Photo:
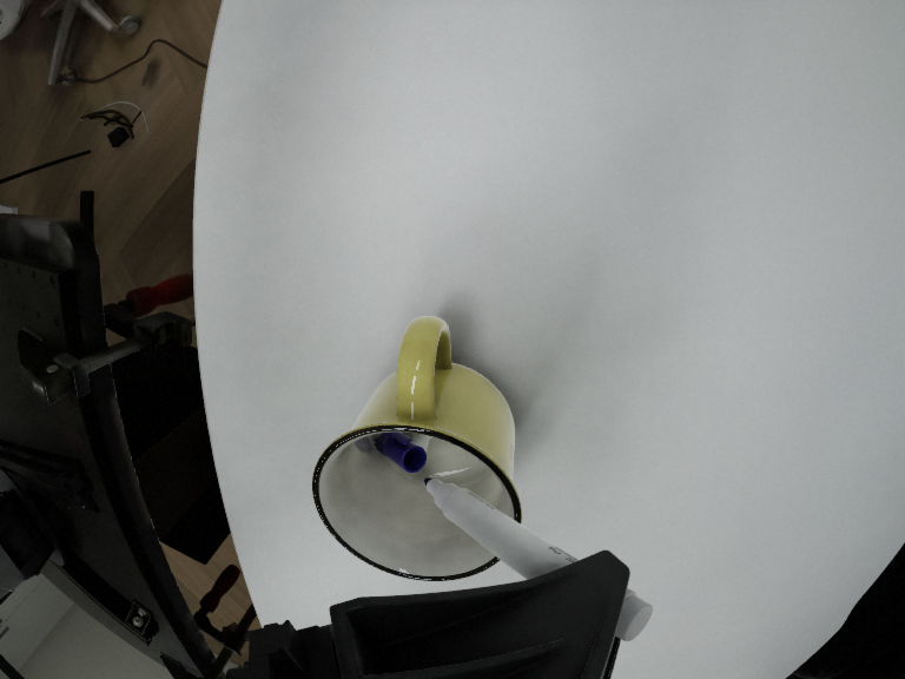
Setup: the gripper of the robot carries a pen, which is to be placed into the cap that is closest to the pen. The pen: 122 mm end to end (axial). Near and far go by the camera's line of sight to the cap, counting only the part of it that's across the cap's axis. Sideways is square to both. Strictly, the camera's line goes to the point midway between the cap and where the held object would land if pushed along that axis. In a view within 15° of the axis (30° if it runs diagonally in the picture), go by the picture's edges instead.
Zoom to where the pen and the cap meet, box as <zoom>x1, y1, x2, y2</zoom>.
<zoom>340, 400, 460, 520</zoom>
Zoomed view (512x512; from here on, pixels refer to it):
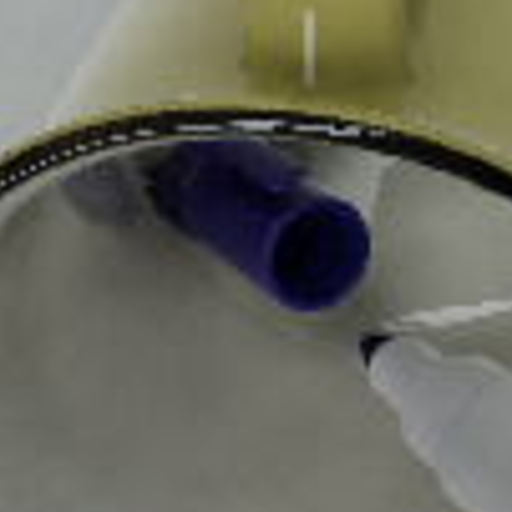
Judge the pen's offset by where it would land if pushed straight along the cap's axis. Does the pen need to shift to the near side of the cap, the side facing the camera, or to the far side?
far
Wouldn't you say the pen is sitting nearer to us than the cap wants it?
Yes
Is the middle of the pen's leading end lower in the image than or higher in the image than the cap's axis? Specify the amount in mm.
lower, 5 mm
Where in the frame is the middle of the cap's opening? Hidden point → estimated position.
(317, 255)
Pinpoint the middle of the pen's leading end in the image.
(365, 340)
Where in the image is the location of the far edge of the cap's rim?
(352, 280)
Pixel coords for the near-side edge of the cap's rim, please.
(281, 230)
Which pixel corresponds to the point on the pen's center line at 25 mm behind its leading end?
(484, 430)
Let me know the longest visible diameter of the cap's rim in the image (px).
103 px
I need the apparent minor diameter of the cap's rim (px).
85 px
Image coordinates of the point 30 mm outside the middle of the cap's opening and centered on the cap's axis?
(446, 341)
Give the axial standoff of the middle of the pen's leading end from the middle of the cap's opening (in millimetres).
27 mm
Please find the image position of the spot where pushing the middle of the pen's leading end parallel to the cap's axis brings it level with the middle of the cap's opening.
(256, 262)
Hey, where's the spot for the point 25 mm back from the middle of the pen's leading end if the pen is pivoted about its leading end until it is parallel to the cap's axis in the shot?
(491, 427)
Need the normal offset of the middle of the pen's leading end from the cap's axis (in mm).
9 mm
